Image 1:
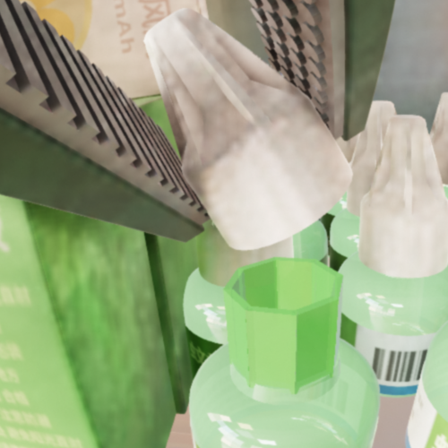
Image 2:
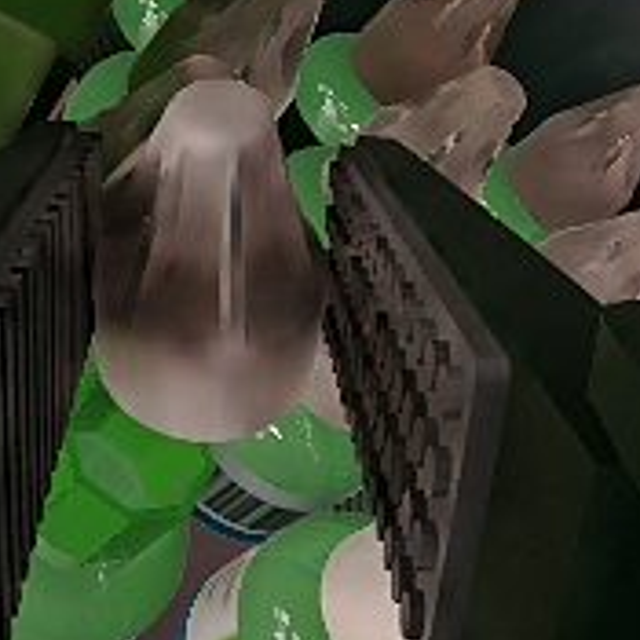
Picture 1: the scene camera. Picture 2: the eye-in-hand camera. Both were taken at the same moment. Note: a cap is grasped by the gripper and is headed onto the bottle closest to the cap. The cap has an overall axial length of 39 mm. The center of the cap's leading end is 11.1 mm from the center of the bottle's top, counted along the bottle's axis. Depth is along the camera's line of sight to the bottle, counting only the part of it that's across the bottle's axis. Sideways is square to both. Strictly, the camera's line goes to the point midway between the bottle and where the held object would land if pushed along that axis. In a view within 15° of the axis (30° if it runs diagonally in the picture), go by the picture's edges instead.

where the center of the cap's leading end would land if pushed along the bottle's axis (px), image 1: [290, 258]
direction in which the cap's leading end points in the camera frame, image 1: [0.58, 0.76, 0.28]

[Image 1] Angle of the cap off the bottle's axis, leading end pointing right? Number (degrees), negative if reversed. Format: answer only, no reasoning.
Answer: 26

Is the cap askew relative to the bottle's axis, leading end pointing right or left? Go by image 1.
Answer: right
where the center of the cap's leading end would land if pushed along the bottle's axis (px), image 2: [165, 387]
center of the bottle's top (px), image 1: [284, 282]

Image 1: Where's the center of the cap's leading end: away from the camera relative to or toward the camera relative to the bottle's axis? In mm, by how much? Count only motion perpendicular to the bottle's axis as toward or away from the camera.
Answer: 9.6 mm away
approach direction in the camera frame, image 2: [-0.47, 0.39, 0.79]
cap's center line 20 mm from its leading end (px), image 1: [229, 112]
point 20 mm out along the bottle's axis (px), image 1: [278, 169]
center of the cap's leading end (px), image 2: [206, 345]
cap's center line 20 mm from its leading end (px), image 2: [213, 239]
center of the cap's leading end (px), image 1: [287, 204]
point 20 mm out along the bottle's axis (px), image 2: [218, 368]
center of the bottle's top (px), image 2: [139, 443]
